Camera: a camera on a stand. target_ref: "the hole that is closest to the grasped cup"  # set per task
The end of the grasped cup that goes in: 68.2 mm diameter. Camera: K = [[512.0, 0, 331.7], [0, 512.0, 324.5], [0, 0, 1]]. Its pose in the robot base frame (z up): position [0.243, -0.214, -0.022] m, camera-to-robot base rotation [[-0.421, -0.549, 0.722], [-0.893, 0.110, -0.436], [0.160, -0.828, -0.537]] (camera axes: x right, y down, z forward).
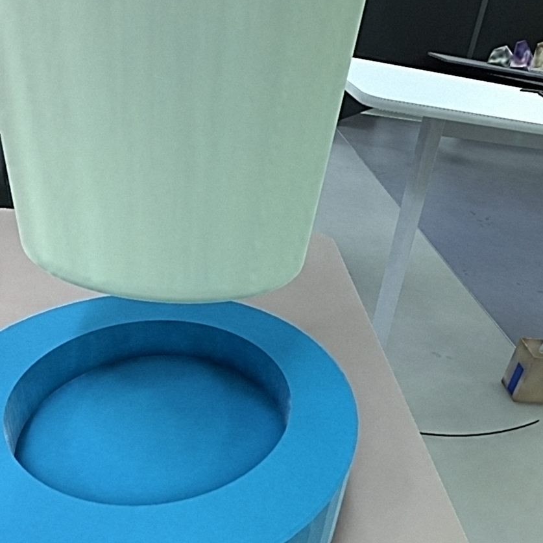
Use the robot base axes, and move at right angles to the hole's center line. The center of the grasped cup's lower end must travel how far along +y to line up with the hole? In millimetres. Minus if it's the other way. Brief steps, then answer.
Move right ≈ -4.3 mm, along [-0.17, -0.99, 0.00]
Move farther from the camera ≈ -17.4 mm, along [0.99, -0.17, 0.00]
y: -4.3 × -0.99 + -17.4 × -0.17 = 7.2 mm
Answer: 7.2
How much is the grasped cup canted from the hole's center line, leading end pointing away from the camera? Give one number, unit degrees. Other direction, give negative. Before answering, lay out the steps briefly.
If it were straight, the grasped cup would be seen about 64° from end-on
It's seen about 70° from end-on
Its top leans 70 - 64 = 6° farther from the camera, so its leading end points closer to the camera
Answer: -6
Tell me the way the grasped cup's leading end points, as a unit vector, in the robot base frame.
[-0.10, 0.05, -0.99]
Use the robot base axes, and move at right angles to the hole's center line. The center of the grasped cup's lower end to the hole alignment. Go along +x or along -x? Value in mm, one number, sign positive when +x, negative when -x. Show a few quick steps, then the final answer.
Move right ≈ -4.3 mm, along [-0.17, -0.99, 0.00]
Move farther from the camera ≈ -17.4 mm, along [0.99, -0.17, 0.00]
x: -4.3 × -0.17 + -17.4 × 0.99 = -16.5 mm
Answer: -16.5
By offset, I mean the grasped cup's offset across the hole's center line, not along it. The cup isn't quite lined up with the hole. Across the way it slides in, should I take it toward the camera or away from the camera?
toward
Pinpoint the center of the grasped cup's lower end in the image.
(174, 250)
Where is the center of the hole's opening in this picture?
(159, 393)
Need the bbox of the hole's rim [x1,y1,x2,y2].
[3, 320, 290, 505]
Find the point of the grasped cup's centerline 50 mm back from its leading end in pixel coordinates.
(181, 27)
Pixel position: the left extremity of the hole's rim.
(6, 401)
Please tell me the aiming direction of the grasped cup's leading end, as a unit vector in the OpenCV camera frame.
[-0.17, 0.88, 0.44]
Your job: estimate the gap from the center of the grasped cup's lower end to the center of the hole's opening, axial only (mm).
32.7 mm
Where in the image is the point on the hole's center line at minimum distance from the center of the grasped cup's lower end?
(155, 284)
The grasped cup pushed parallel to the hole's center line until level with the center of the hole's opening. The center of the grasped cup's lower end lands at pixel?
(174, 352)
